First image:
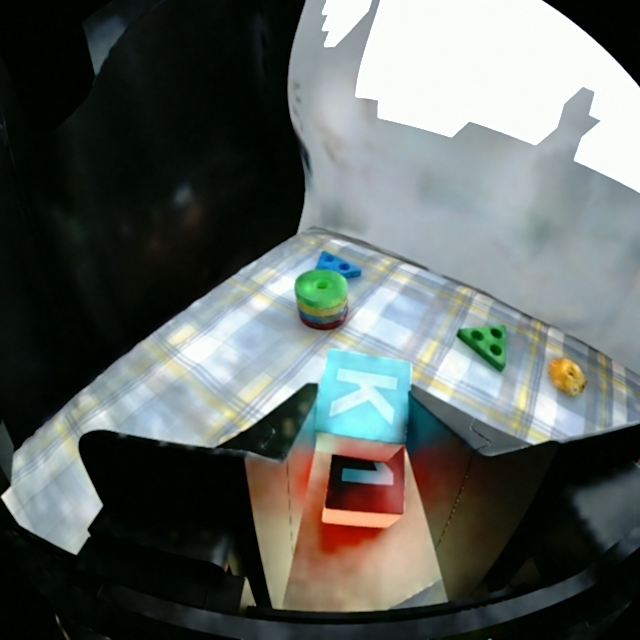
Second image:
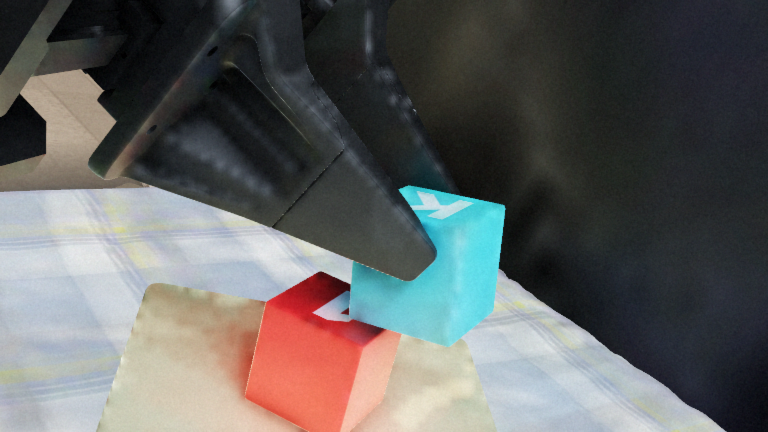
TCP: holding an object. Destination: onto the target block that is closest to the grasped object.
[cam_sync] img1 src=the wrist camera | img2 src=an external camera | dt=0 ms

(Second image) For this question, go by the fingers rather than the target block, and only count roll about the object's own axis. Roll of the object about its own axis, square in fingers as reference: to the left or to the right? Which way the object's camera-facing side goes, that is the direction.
Left

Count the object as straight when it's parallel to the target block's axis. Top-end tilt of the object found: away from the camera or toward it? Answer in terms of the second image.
The top end is tilted 3° away from the camera.

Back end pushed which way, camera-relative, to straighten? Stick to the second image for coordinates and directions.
Toward the camera.

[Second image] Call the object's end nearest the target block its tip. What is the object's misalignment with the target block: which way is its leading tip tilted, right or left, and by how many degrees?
Right, 10 degrees

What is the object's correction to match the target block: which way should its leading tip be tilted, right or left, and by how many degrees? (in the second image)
Left, 10 degrees

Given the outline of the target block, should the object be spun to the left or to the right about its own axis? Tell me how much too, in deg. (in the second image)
Right, 4 degrees
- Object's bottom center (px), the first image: (355, 422)
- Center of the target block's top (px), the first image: (367, 476)
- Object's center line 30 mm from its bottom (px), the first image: (364, 394)
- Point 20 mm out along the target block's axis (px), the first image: (376, 457)
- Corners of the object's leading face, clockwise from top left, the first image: (327, 383), (395, 394), (386, 462), (312, 450)
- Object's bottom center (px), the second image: (422, 315)
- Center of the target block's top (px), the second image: (339, 305)
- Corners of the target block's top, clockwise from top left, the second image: (263, 301), (319, 268), (410, 309), (362, 347)
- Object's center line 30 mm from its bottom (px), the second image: (432, 206)
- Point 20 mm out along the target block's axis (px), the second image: (356, 238)
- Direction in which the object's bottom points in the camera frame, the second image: [-0.07, 0.95, 0.29]
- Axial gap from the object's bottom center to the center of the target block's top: 4.0 mm
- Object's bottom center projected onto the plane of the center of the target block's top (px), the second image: (418, 328)
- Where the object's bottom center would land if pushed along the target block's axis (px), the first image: (354, 426)

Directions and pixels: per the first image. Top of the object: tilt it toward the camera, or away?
Away

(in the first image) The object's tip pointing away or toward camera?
away
